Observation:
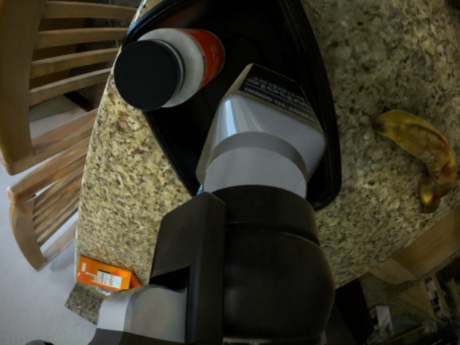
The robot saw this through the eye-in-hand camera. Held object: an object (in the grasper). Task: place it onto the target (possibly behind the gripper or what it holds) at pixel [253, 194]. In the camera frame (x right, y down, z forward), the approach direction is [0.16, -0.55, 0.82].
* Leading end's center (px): (252, 224)
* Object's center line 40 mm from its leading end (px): (249, 333)
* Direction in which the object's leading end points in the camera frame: [0.06, -0.72, 0.69]
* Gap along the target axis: 10.2 mm
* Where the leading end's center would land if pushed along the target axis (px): (254, 206)
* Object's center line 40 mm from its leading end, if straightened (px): (237, 327)

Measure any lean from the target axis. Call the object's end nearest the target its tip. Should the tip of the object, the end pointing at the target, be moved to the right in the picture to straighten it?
Yes

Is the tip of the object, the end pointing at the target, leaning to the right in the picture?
No

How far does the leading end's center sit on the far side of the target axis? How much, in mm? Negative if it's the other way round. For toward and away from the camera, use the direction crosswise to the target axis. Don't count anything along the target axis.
6.0

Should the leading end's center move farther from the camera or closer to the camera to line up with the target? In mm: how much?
Closer, 6.0 mm

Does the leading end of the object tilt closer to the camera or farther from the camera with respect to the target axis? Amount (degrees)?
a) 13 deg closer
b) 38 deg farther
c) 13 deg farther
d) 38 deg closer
a

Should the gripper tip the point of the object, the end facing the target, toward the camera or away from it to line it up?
Away from it
